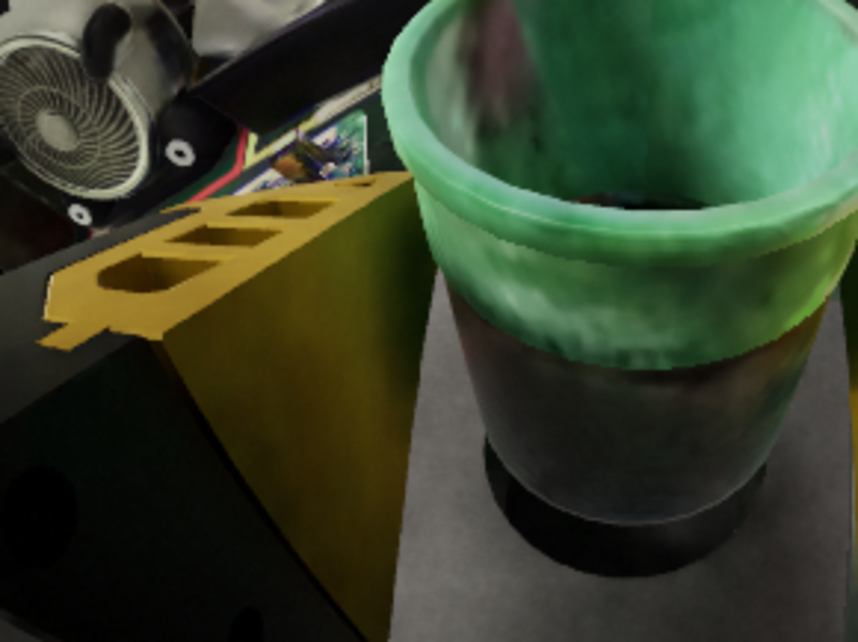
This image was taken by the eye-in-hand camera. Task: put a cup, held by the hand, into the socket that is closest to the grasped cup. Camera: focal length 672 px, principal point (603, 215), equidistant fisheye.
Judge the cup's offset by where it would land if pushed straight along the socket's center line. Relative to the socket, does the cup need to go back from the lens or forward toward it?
Forward toward the lens, 3.6 mm.

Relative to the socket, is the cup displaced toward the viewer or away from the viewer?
Away from the viewer

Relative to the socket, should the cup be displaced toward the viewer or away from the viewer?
Toward the viewer
